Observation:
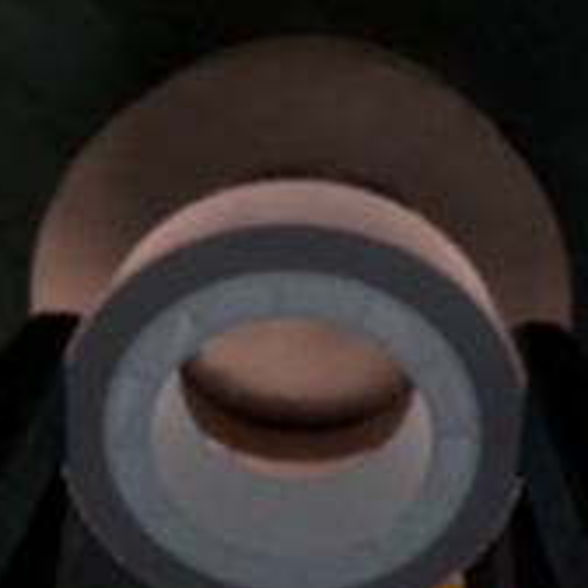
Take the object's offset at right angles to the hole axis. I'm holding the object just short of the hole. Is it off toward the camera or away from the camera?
It's off toward the camera.
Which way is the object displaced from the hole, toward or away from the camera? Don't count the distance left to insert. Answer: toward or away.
toward
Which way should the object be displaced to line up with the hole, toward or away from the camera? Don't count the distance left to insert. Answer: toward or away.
away
